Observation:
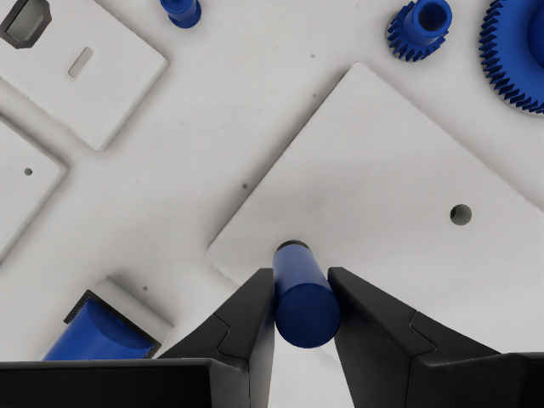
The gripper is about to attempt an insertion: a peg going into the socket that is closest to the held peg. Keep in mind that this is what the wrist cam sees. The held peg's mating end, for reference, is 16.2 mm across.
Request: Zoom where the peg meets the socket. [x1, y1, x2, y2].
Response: [210, 220, 380, 390]
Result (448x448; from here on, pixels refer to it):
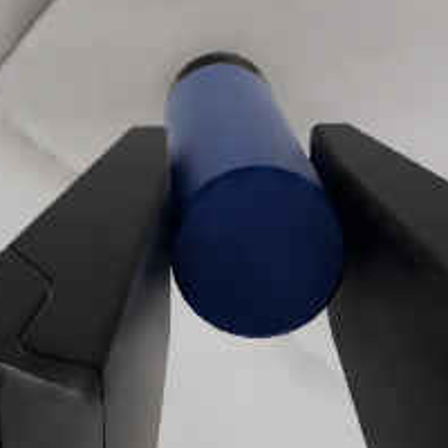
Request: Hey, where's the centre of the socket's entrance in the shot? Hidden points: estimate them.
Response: (220,103)
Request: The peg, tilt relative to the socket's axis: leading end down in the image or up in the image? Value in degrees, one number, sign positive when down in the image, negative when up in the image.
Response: 1
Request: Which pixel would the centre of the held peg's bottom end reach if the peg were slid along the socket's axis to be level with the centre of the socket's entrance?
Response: (214,86)
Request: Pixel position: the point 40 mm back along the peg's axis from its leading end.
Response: (248,214)
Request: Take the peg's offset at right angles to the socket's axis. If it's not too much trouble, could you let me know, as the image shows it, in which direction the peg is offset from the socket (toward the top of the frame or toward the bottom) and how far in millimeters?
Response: Toward the top of the frame, 2.9 mm
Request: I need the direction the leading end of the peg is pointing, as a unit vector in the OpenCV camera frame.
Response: [-0.01, -0.08, 1.00]
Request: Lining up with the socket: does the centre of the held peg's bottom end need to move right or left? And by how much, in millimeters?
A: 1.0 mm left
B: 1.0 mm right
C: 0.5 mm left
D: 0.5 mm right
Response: B
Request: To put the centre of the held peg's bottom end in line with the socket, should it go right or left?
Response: Right
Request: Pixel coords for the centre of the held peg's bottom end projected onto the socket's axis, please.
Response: (228,139)
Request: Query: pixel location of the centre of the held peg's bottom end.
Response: (221,119)
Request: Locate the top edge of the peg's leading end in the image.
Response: (221,62)
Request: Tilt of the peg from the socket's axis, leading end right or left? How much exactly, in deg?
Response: Left, 1°
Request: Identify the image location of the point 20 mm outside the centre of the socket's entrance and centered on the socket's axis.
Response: (227,136)
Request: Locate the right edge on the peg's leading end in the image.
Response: (278,119)
